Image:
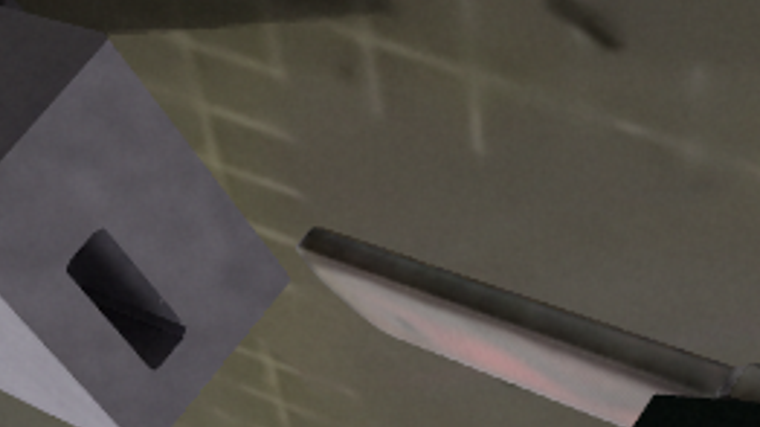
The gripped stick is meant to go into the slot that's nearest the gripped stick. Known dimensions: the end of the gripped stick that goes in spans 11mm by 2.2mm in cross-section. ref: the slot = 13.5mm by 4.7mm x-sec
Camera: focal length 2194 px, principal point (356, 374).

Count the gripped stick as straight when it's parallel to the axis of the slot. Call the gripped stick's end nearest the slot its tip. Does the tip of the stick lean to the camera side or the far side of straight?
It leans to the far side, by 9.2°.
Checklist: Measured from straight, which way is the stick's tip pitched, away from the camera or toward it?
The tip is pitched 9.2° away from the camera.
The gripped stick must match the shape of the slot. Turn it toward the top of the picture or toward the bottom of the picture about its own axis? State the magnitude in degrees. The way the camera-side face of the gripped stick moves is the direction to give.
5.4° up
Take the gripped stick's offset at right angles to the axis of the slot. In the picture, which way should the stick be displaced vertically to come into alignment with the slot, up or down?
Down
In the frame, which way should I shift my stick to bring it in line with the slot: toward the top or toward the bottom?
bottom
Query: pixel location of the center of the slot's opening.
(128, 300)
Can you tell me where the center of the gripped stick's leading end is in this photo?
(332, 273)
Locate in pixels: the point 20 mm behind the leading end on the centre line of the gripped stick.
(491, 331)
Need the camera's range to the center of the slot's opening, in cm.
17.8 cm
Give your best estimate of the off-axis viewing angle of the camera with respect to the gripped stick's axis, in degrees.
33.7
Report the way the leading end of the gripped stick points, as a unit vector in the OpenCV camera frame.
[-0.53, -0.23, 0.82]
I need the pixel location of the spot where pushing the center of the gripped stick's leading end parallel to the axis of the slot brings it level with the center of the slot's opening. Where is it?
(158, 212)
